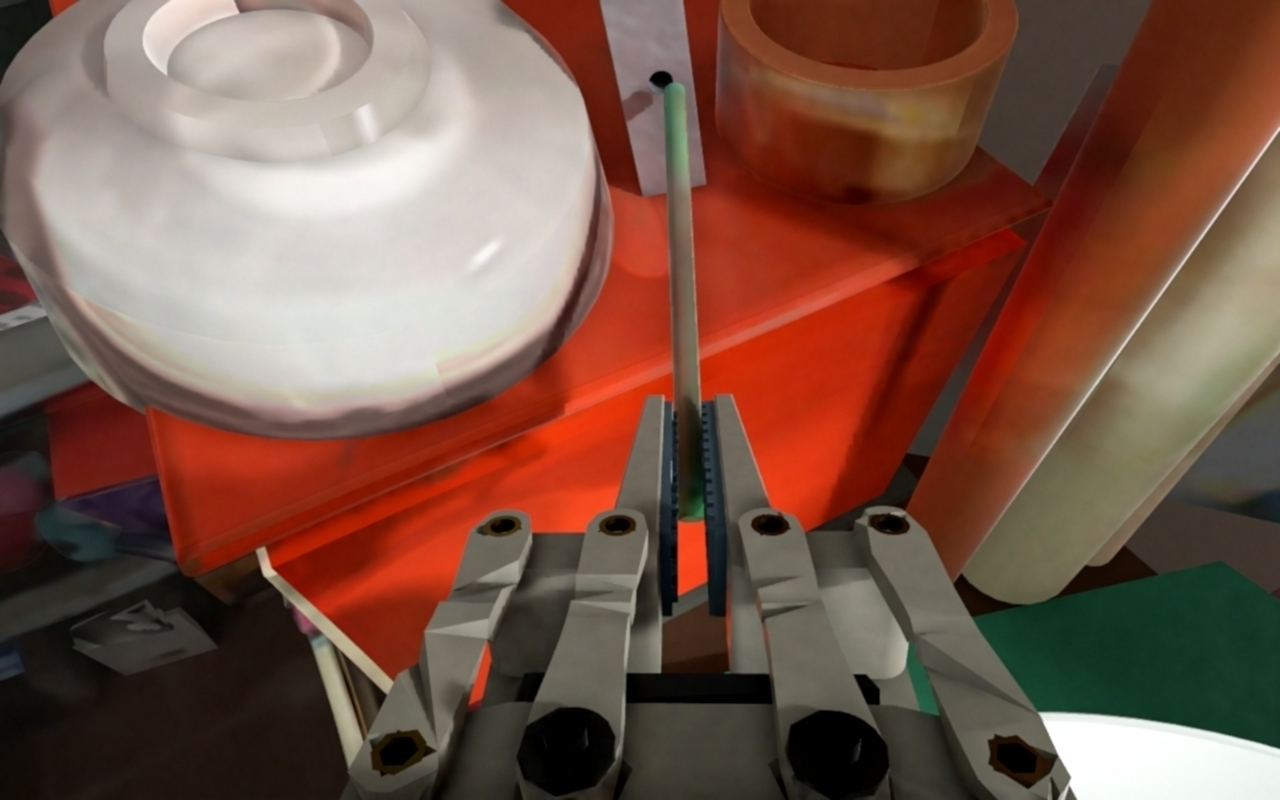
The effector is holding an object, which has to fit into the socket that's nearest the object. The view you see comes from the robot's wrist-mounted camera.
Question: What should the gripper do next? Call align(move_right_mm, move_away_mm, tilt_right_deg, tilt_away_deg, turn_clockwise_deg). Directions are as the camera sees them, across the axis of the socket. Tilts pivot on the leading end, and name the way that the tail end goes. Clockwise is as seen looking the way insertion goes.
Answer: align(-3.4, 0.4, 8, -11, 0)
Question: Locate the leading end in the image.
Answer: [674, 90]
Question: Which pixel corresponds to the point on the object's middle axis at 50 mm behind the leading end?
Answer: [680, 231]
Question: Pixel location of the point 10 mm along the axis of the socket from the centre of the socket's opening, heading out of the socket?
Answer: [665, 101]
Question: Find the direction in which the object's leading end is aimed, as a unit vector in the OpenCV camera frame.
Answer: [-0.02, -0.92, 0.38]
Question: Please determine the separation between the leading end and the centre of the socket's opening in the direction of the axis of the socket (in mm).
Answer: 7 mm
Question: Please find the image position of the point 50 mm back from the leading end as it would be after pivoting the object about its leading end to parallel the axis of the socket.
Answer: [700, 203]
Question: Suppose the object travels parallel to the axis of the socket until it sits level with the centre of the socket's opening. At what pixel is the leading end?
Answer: [671, 78]
